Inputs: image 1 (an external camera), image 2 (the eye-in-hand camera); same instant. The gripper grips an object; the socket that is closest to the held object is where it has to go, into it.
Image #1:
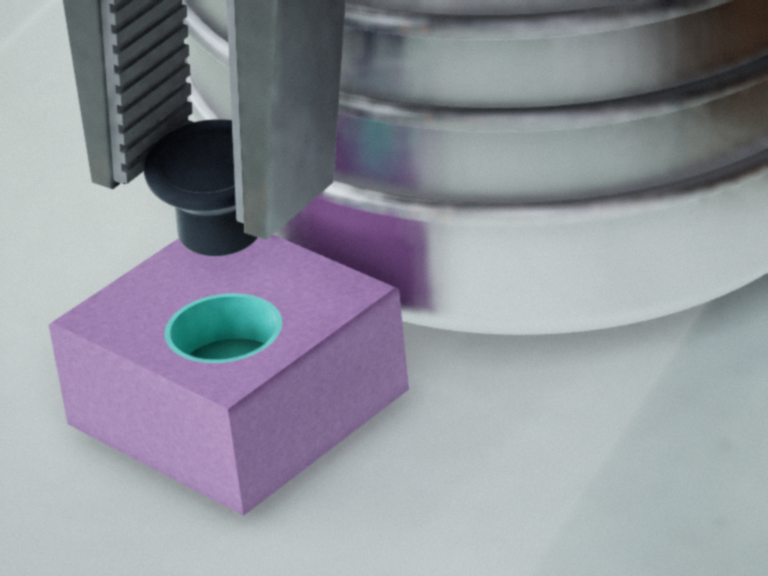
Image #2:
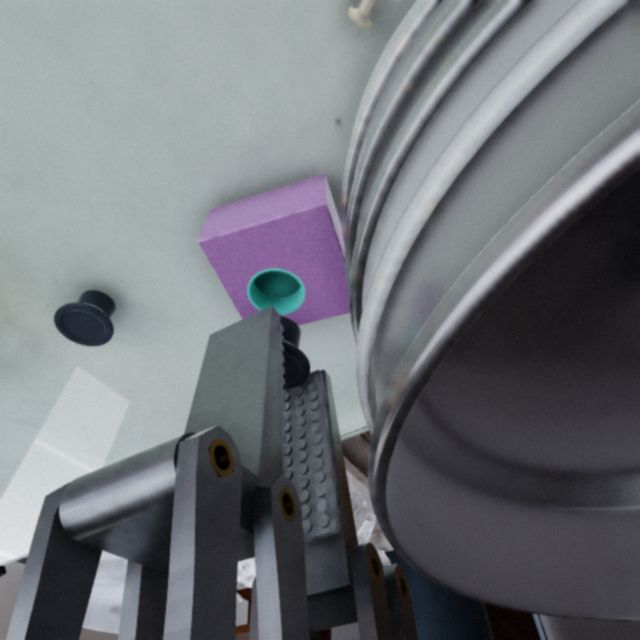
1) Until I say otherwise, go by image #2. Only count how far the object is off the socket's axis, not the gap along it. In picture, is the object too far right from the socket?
Yes
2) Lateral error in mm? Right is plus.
2 mm
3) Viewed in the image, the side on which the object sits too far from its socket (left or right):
Right
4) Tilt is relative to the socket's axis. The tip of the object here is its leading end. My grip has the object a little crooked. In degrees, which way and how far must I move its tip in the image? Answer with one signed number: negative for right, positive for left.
2.2°
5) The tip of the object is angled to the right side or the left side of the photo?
It is angled to the right side.
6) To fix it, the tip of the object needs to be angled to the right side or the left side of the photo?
It needs to be angled to the left side.
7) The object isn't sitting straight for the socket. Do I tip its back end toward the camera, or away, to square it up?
Toward
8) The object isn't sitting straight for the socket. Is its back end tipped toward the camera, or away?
Away
